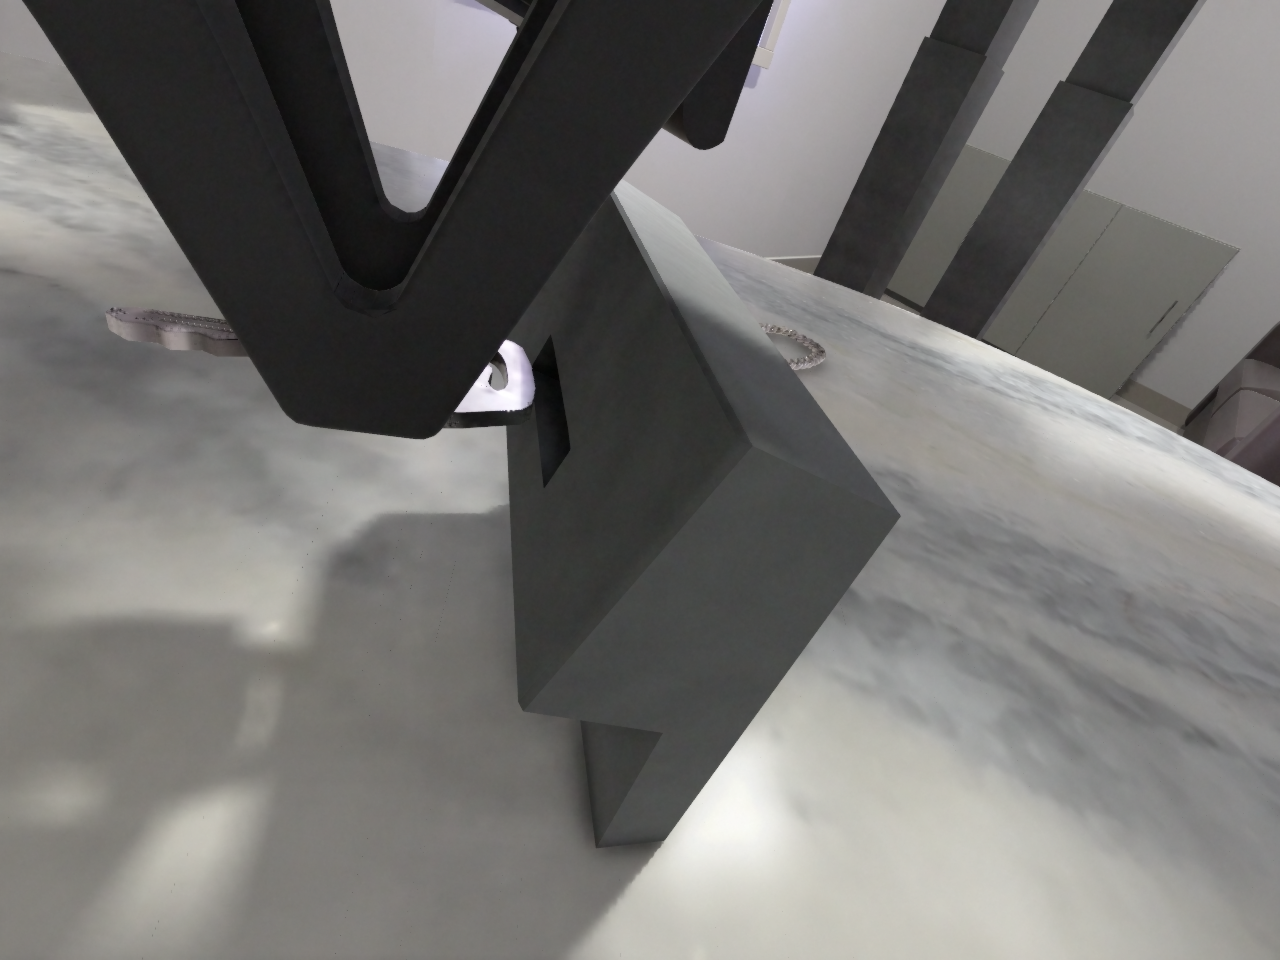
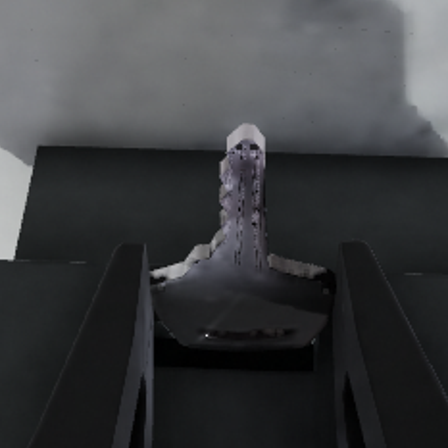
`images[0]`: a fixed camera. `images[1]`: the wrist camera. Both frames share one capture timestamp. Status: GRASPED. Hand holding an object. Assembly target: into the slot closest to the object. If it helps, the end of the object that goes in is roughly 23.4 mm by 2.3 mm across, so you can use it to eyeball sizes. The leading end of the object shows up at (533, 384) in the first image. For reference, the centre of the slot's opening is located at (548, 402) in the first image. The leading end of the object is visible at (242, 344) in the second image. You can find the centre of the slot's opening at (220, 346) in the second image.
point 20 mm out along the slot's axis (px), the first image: (390, 334)
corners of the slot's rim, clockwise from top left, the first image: (551, 332), (571, 448), (543, 489), (530, 368)
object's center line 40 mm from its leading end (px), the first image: (172, 326)
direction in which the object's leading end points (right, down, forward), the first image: [0.94, 0.11, 0.31]
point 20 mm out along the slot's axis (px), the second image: (214, 316)
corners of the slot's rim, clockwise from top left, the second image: (126, 320), (318, 327), (317, 373), (122, 365)
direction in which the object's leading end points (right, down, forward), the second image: [0.02, 0.57, 0.82]
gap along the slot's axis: 1.8 mm
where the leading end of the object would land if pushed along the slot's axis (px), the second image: (242, 347)
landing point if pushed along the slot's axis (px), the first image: (546, 389)
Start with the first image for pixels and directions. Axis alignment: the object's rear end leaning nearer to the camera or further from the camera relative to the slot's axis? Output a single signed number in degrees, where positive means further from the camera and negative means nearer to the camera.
9
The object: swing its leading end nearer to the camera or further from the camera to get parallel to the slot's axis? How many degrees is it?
further, 9 deg
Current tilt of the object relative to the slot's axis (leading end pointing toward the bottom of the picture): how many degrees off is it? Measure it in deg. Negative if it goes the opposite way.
-15
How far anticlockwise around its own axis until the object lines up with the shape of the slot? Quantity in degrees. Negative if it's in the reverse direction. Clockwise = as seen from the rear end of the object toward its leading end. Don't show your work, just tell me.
-2
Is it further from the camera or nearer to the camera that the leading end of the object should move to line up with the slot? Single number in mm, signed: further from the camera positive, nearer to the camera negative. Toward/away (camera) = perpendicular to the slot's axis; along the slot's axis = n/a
-2.8
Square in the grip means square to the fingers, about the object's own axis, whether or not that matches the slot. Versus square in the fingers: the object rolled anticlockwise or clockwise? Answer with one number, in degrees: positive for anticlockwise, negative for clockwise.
-2
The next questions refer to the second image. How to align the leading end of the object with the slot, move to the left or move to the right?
left
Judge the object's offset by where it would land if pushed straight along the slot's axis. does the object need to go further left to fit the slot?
yes
